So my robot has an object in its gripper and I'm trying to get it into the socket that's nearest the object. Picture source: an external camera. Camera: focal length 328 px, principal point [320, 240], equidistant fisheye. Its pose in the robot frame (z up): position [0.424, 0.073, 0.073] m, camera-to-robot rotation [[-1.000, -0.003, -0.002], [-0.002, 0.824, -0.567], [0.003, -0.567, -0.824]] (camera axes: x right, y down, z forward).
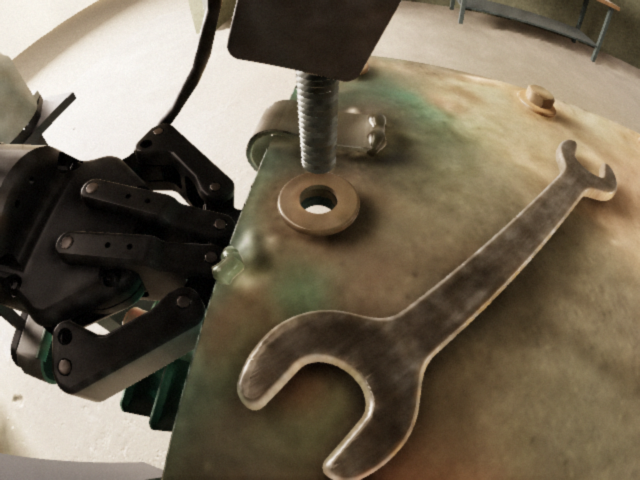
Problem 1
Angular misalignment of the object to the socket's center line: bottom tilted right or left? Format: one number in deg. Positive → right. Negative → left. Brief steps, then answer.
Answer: Bottom at [318, 163]
20 mm back along its center line: [317, 103]
If it were straight, that would be at [318, 98]
The difference has a component of 0.9 px left
At about 4.47 px/mm, that's 0.9 / 4.47 = 0.2 mm
Its tail end leans asin(0.2 / 20) = 1° that way, so its bottom points right
Answer: 1
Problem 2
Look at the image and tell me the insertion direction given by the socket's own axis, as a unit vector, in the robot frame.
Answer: [0.00, 0.00, -1.00]
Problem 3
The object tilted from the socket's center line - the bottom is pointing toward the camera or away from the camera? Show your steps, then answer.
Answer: If it were straight, the object would be seen about 48° from end-on
It's seen about 42° from end-on
Its tail end leans 48 - 42 = 6° toward the camera, so its bottom points away from the camera
Answer: Away
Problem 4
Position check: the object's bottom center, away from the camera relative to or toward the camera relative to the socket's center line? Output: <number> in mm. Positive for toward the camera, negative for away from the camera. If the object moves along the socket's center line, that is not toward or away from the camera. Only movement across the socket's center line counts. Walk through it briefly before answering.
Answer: Bottom at [318, 163], socket at [318, 198]
Gap along the axis ≈ 11.4 mm
Pushed straight in, it lands at [318, 192]
Its miss has a component of 6.7 px away from the camera
Scale that way ≈ 2.54 px/mm
Offset = 6.7 / 2.54 = 2.6 mm
Answer: -2.6
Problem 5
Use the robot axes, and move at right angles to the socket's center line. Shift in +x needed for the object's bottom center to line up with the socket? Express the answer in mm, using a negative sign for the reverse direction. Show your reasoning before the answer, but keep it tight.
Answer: Move right ≈ -0.1 mm, along [-1.00, 0.00, 0.00]
Move away from the camera ≈ -2.6 mm, along [0.00, -1.00, 0.00]
x: -0.1 × -1.0 + -2.6 × 0.0 = 0.1 mm
Answer: 0.1
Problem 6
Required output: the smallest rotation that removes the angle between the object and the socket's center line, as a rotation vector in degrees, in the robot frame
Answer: [6, -1, 0]
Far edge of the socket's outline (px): [318, 184]
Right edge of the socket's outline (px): [338, 198]
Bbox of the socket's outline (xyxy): [299, 184, 337, 213]
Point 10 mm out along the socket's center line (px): [318, 173]
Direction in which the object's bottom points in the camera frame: [0.01, 0.48, 0.87]
